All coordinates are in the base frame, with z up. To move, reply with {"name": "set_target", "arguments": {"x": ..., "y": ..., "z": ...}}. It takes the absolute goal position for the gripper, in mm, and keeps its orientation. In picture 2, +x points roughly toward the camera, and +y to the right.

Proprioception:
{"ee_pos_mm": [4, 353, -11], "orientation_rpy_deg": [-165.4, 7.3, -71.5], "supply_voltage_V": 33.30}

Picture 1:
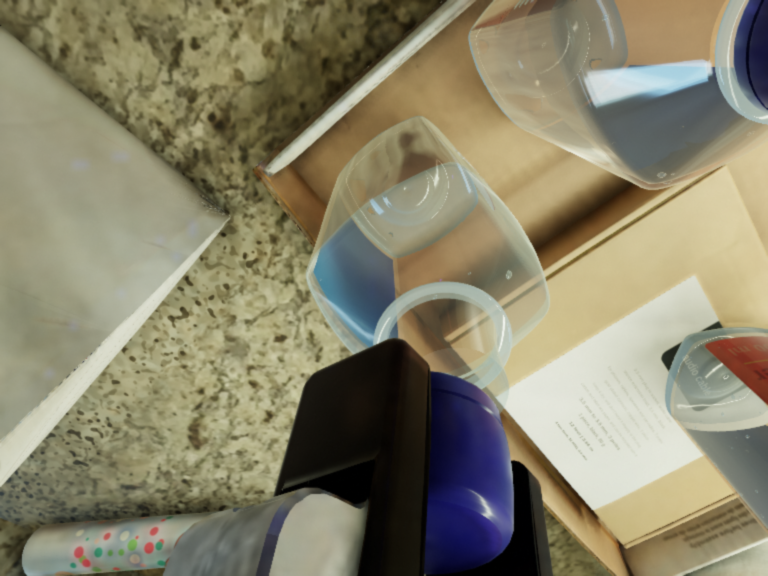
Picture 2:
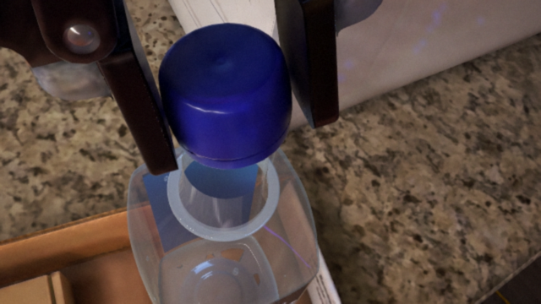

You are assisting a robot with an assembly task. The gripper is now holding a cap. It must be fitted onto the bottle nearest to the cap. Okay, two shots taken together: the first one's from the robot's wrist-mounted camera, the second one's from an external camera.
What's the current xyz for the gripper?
[4, 353, -11]
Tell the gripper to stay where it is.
{"name": "set_target", "arguments": {"x": 4, "y": 353, "z": -11}}
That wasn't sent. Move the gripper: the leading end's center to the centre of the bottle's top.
{"name": "set_target", "arguments": {"x": 11, "y": 351, "z": -18}}
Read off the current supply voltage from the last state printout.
33.30 V
